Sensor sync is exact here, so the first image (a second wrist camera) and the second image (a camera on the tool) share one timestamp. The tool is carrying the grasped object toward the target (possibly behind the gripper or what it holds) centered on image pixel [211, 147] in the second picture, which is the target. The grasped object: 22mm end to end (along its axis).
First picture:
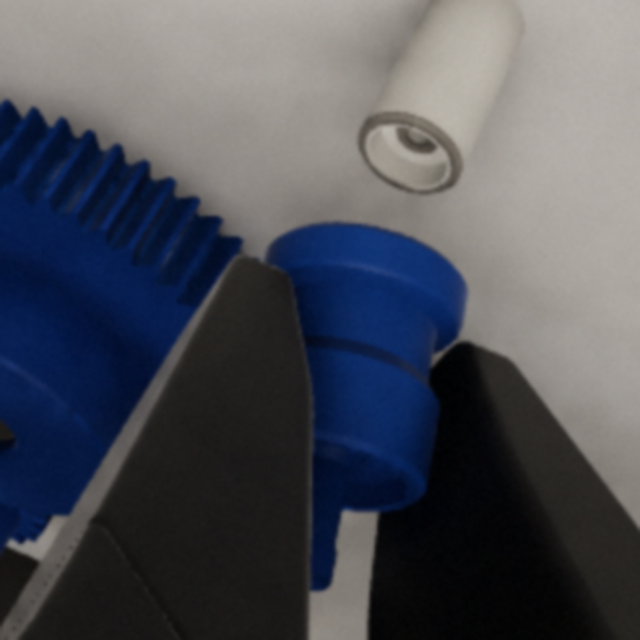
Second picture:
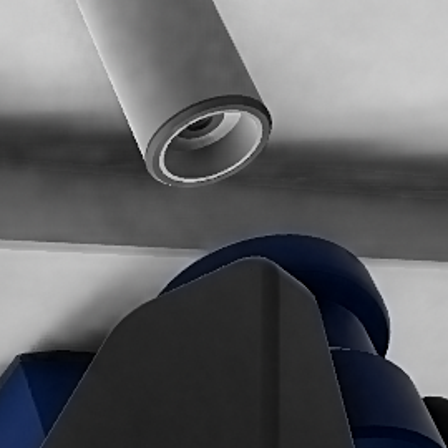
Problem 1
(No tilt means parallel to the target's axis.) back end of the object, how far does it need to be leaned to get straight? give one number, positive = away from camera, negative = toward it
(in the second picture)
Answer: +15°
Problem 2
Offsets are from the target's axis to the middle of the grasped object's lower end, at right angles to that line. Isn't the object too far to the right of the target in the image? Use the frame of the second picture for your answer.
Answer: No
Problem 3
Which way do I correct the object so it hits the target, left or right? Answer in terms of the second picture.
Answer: right
